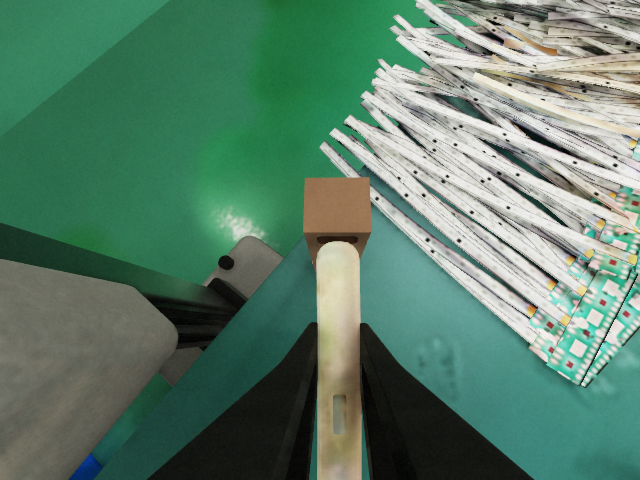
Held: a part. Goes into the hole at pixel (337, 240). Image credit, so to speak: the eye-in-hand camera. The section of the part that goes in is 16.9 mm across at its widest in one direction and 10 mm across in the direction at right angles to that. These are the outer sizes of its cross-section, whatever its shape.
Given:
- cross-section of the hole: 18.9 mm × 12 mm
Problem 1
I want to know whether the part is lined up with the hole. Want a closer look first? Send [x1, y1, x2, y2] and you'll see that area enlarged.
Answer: [180, 130, 440, 390]
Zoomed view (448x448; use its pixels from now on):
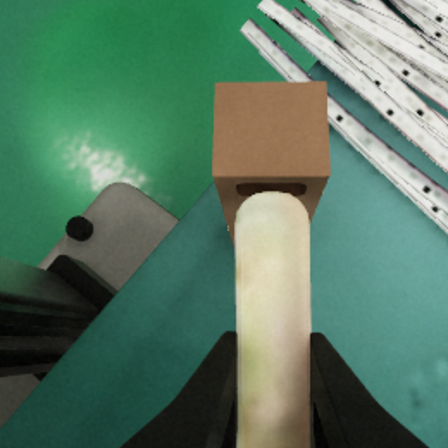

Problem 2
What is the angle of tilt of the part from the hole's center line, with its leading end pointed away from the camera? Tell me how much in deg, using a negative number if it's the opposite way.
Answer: -15

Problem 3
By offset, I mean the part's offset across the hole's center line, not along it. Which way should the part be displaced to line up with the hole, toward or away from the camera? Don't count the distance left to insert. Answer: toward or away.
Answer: away

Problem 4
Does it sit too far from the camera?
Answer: No.

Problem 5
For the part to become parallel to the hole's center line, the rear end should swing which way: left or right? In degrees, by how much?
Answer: 0°

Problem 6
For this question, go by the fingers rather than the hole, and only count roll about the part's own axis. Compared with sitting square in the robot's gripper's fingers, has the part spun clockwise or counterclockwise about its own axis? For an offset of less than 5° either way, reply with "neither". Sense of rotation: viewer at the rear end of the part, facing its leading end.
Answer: neither

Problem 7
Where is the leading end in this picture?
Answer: (271, 192)

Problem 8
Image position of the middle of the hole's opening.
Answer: (271, 189)

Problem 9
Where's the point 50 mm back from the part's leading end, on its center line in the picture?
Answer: (273, 412)

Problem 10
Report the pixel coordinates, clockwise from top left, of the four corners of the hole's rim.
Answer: (235, 183), (308, 183), (304, 196), (237, 196)

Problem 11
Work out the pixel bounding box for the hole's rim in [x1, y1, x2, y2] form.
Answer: [235, 183, 308, 196]

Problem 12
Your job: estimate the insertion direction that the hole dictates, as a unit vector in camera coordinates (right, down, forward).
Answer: [0.01, -0.95, 0.30]

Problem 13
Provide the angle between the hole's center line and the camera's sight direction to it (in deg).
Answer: 73°

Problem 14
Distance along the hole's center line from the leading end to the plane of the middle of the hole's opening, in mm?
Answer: 6 mm

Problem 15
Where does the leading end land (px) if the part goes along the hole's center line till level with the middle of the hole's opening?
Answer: (271, 166)

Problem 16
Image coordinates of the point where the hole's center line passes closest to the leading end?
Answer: (271, 212)

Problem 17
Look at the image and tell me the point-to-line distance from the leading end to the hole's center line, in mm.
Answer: 19 mm
